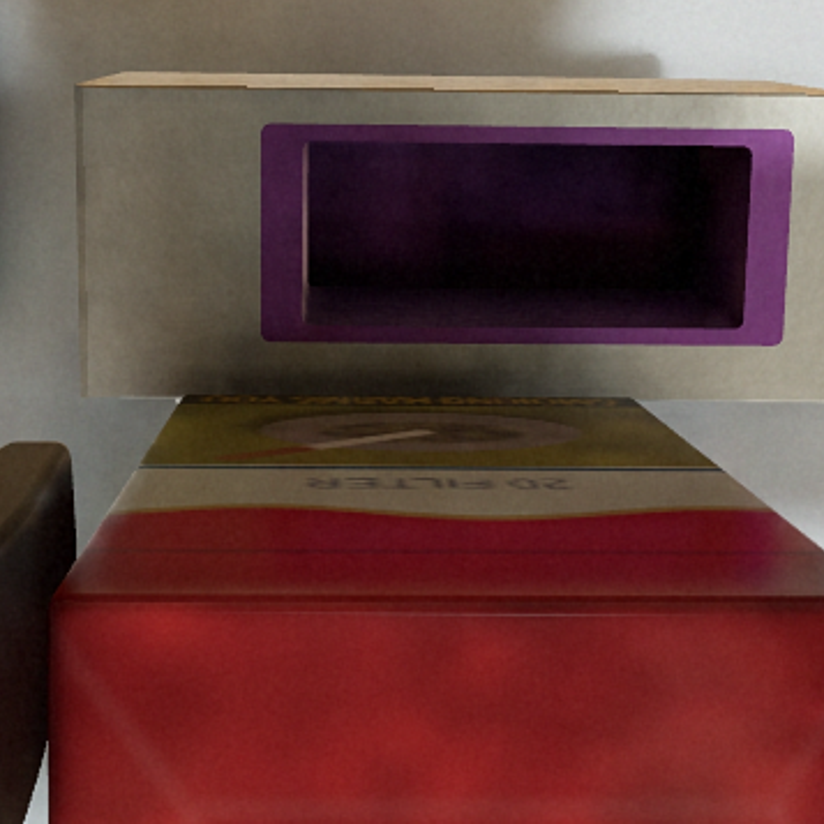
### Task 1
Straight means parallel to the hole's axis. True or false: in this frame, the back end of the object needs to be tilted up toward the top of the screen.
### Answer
False

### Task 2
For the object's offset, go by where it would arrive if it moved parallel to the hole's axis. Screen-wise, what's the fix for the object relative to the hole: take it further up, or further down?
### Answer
Take it further up on the screen.

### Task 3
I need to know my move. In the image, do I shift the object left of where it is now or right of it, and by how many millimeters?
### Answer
Right of it, 15 mm

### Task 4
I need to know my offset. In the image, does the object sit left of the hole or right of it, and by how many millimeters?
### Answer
Left of it, 15 mm
